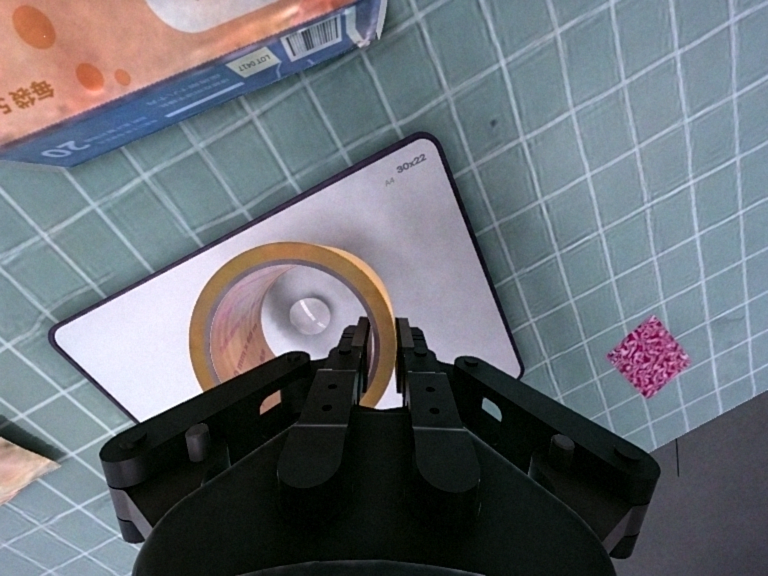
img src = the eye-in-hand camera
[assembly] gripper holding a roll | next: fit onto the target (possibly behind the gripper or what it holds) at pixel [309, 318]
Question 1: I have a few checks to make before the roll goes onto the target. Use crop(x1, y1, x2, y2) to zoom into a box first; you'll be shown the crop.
crop(210, 160, 470, 420)
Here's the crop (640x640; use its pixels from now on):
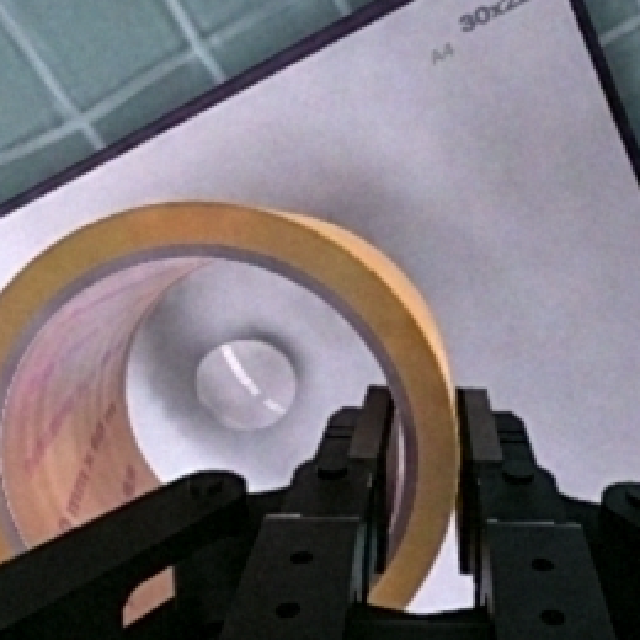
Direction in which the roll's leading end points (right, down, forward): [0.00, -0.11, 0.99]
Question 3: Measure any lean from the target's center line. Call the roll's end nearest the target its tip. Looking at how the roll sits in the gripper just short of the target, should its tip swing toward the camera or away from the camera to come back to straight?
Its tip should swing 10° toward the camera.
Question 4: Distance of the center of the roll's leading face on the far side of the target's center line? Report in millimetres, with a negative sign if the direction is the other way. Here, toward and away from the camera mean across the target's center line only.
-9
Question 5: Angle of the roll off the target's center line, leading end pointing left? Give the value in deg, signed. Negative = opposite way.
-11
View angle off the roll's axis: 18°
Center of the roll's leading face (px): (269, 394)
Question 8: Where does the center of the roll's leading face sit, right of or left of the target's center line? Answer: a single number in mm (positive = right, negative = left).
7
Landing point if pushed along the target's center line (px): (274, 364)
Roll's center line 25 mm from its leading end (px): (244, 418)
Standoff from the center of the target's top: 20 mm
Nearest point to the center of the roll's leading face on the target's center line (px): (236, 422)
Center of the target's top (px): (245, 389)
